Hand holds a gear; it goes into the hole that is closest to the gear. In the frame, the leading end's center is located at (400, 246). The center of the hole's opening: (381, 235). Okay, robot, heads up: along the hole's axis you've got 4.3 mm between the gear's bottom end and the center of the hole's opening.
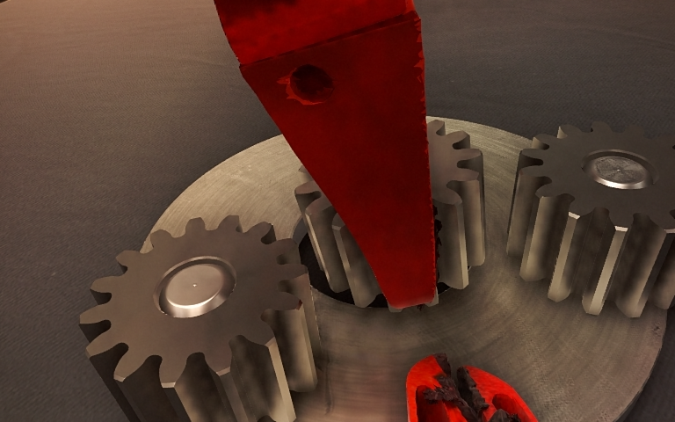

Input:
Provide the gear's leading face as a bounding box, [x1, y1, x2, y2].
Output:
[320, 193, 485, 313]

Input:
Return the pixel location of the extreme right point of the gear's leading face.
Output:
(486, 236)

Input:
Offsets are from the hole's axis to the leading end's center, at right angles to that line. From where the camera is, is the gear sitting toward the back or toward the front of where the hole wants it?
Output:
front

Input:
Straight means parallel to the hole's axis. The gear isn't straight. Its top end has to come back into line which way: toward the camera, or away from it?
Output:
away

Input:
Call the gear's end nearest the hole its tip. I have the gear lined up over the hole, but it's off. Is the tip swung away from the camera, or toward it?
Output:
Away from the camera.

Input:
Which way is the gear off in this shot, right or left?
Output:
It's off to the right.

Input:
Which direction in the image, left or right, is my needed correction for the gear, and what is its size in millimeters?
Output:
Left, 4.9 mm

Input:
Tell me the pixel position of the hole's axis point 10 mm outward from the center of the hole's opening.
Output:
(380, 207)

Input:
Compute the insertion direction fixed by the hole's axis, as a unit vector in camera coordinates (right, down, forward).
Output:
[0.09, 0.78, 0.62]

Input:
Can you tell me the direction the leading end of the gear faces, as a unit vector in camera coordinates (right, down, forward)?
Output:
[0.21, 0.75, 0.63]

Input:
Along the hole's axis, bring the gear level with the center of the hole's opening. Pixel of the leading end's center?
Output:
(400, 258)
